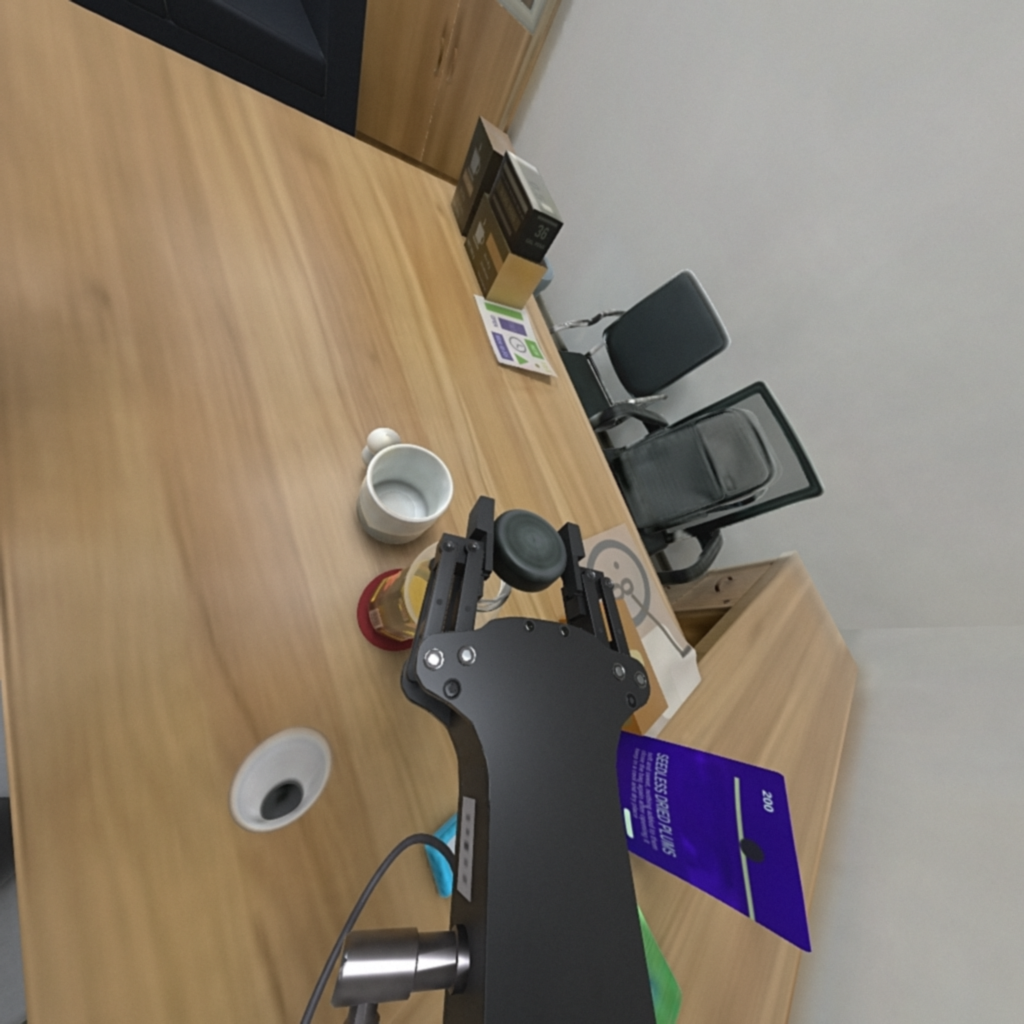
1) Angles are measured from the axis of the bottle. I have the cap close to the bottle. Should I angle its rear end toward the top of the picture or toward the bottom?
Bottom
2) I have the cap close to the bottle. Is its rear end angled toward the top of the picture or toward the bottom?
Top
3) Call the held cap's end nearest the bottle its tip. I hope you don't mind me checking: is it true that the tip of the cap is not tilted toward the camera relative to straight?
No
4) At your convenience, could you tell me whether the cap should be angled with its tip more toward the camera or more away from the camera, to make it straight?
Away
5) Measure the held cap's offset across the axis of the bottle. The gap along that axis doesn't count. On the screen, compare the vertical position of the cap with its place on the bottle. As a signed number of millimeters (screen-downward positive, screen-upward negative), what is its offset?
-2.9 mm
